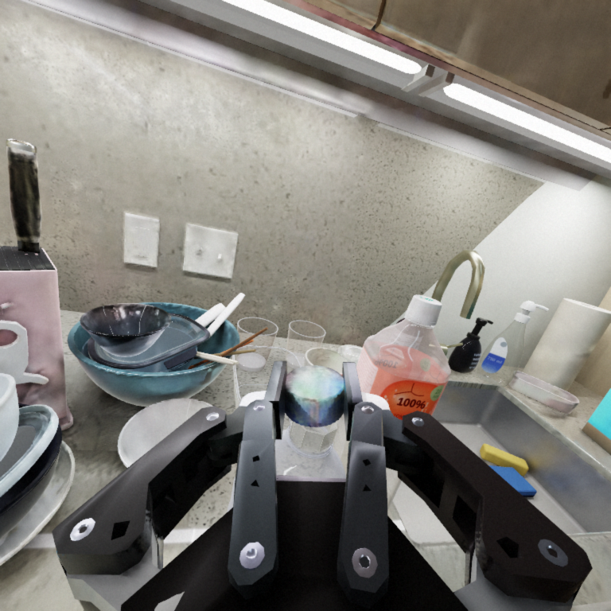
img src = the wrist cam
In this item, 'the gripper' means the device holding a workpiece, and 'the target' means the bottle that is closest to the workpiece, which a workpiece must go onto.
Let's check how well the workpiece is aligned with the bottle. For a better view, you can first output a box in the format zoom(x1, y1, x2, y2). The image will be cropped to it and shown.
zoom(250, 370, 370, 490)
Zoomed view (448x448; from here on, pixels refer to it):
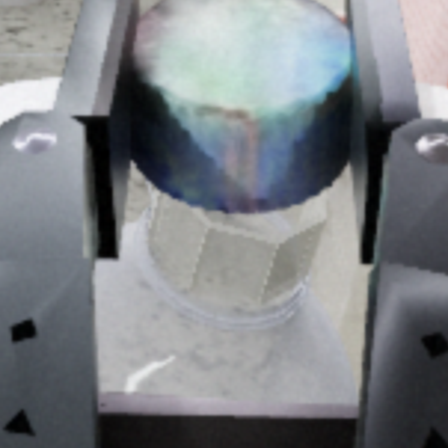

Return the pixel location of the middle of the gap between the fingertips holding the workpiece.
(241, 22)

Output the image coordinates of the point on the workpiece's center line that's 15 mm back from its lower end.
(240, 46)

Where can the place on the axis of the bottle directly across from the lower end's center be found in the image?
(269, 97)

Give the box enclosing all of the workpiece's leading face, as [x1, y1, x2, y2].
[125, 65, 353, 216]

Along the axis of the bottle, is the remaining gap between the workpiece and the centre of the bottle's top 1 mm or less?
no

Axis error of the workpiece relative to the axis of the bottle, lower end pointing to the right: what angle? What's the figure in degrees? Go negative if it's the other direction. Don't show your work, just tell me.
12.6

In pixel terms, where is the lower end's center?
(239, 133)

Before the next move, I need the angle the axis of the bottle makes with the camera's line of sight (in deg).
51.1°

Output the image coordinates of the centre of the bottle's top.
(246, 175)

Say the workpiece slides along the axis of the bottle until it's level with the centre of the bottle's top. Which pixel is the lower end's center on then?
(215, 214)

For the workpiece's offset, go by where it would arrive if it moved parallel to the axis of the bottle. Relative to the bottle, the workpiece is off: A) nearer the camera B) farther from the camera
A

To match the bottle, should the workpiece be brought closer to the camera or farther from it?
Farther
